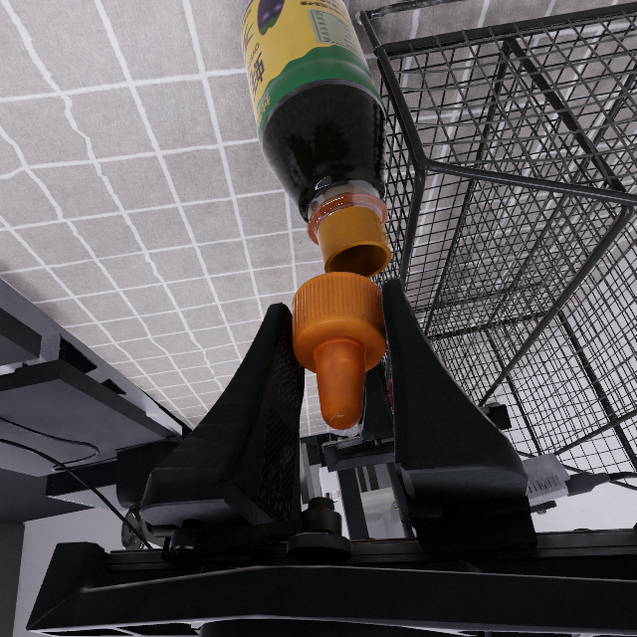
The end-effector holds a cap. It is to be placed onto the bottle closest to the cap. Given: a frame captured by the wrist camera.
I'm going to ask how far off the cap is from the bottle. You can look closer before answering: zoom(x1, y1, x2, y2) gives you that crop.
zoom(210, 190, 500, 480)
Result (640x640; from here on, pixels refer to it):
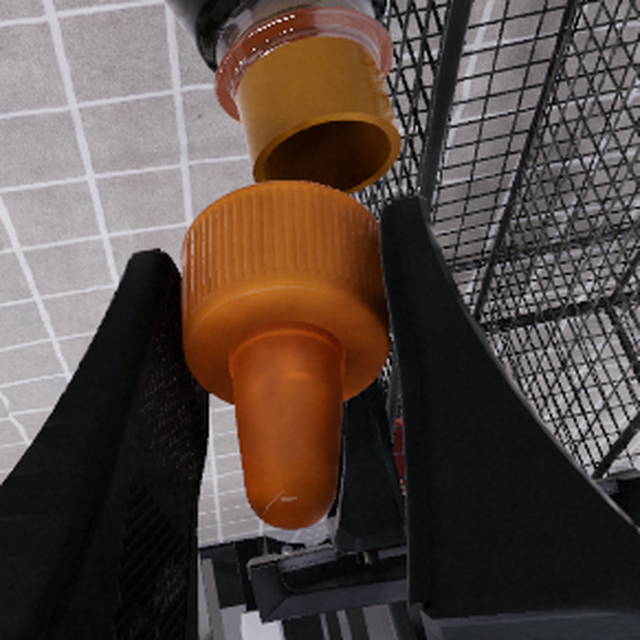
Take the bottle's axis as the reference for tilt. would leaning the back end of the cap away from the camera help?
yes
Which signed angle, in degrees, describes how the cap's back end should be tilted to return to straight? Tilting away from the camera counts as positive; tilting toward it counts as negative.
+17°
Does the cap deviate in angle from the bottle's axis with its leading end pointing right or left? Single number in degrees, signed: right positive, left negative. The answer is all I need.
7
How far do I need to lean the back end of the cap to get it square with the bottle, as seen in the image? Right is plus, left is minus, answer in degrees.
7°
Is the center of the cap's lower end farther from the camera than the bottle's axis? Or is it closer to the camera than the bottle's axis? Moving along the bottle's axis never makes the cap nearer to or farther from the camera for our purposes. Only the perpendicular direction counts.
closer
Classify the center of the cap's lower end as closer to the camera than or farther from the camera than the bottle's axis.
closer
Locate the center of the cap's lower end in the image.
(283, 256)
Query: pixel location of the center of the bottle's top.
(327, 160)
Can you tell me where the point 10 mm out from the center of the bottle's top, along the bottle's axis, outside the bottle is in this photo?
(341, 211)
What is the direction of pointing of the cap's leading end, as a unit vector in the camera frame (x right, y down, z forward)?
[0.00, -0.73, 0.69]
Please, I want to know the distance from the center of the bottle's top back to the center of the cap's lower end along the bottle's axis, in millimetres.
17
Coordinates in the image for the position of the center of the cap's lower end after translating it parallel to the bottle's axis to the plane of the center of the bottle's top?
(262, 164)
